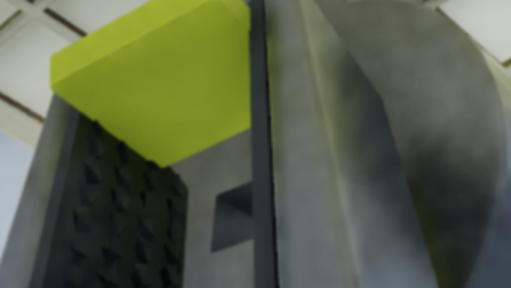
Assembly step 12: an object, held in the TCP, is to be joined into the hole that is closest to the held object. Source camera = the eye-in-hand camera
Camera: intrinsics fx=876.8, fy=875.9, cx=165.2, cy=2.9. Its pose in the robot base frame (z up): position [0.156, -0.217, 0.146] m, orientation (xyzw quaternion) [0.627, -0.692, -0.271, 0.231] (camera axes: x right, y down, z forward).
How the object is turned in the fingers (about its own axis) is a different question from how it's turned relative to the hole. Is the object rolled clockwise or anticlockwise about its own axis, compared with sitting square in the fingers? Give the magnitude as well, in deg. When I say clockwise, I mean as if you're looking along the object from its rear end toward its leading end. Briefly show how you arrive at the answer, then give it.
Across its leading end, its midline runs from (158, 155) to (312, 83)
Square in the fingers, that would run from (158, 154) to (312, 84)
So it's rolled about 1° anticlockwise
Answer: 1° anticlockwise

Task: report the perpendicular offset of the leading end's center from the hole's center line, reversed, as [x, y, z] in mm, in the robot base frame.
[-3.5, 4.1, 1.1]

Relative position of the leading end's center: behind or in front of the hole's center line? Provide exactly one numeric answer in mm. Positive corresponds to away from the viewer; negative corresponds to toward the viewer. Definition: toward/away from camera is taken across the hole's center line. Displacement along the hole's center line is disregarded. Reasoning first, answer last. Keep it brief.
Leading end at (232, 120), hole at (285, 196)
Gap along the axis ≈ 17.2 mm
Pushed straight in, it lands at (312, 174)
Its miss has a component of 11.4 px toward the viewer
Scale that way ≈ 4.49 px/mm
Offset = 11.4 / 4.49 = 2.5 mm
Answer: -2.5

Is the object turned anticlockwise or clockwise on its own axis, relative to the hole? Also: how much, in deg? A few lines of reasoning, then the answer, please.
Across its leading end, its midline runs from (158, 155) to (312, 83)
Matched to the hole, that would run from (158, 141) to (314, 98)
So it's rolled about 11° anticlockwise
Answer: 11° anticlockwise

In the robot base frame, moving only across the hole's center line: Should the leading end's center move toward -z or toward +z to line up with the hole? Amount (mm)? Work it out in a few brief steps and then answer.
Move toward the bottom of the picture ≈ 4.9 mm, along [-0.50, 0.59, 0.63]
Move away from the viewer ≈ 2.5 mm, along [-0.41, 0.48, -0.78]
z: 4.9 × 0.63 + 2.5 × -0.78 = 1.1 mm
Answer: 1.1 mm +z

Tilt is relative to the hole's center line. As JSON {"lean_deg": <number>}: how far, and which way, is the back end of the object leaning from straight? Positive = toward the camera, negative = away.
{"lean_deg": 13}
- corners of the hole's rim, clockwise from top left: (216, 195), (368, 134), (370, 198), (210, 254)
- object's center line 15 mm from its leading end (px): (172, 68)
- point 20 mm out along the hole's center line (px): (190, 135)
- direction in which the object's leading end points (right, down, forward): [0.56, 0.53, 0.63]
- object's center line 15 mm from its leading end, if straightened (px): (153, 67)
